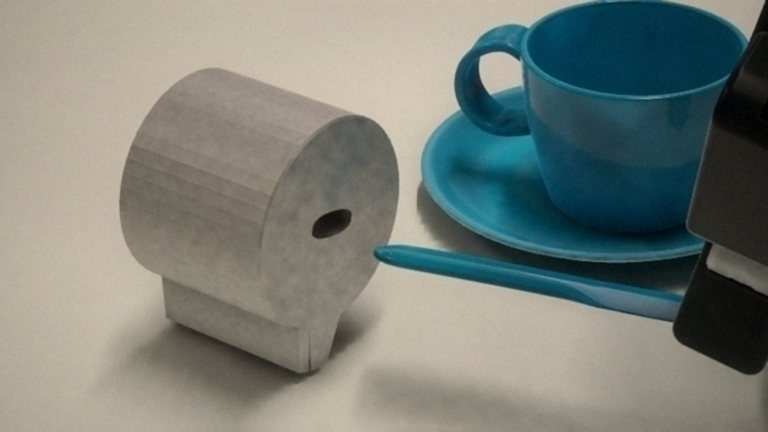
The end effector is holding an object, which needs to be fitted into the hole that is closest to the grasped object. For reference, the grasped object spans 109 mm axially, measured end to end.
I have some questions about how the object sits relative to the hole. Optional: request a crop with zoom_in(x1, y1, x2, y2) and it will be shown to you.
zoom_in(260, 120, 530, 390)
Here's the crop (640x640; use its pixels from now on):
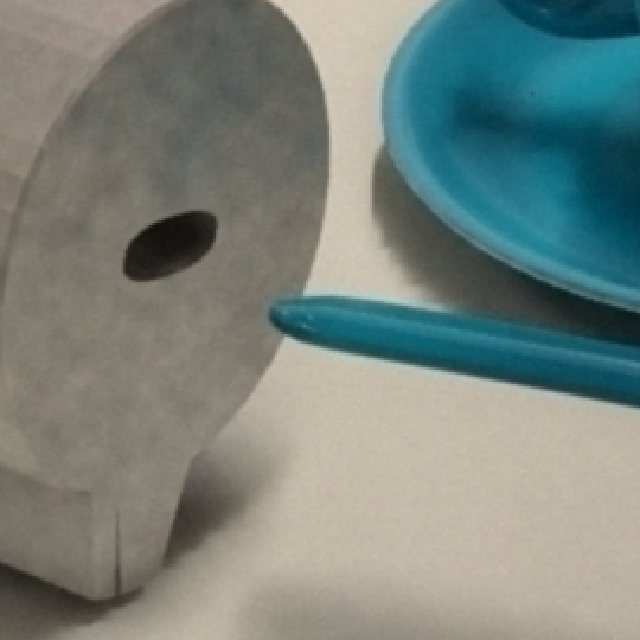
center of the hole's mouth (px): [170, 246]
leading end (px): [275, 311]
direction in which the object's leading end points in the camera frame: [-0.90, -0.16, 0.39]
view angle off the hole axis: 56°
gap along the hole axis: 12.2 mm
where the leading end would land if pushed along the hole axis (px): [177, 274]
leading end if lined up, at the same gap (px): [268, 282]

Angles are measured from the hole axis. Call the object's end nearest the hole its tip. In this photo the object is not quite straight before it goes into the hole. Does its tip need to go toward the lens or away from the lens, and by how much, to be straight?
Away from the lens, 9°

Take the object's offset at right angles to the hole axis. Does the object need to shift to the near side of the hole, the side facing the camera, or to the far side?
near

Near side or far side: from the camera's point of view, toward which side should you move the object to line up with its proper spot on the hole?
Near side

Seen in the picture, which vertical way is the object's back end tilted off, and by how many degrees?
Up, 9°

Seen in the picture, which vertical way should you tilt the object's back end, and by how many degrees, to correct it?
Down, 9°
